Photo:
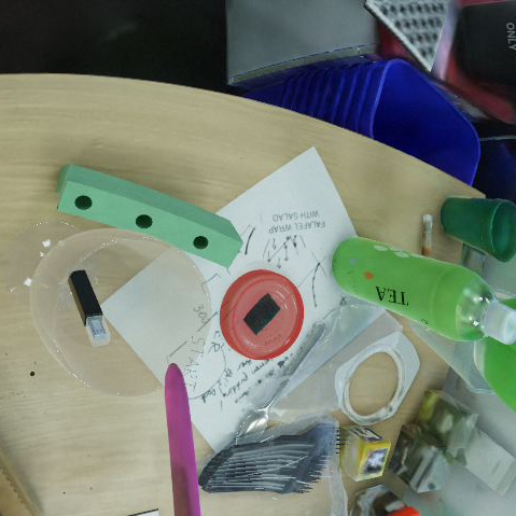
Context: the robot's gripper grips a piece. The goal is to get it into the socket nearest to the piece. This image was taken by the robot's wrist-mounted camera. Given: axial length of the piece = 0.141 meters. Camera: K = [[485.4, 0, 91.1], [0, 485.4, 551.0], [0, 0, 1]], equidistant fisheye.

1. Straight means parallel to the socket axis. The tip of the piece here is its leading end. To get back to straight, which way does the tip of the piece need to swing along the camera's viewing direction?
Away from the camera
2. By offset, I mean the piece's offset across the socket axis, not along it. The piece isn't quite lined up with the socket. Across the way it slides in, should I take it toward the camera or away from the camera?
toward
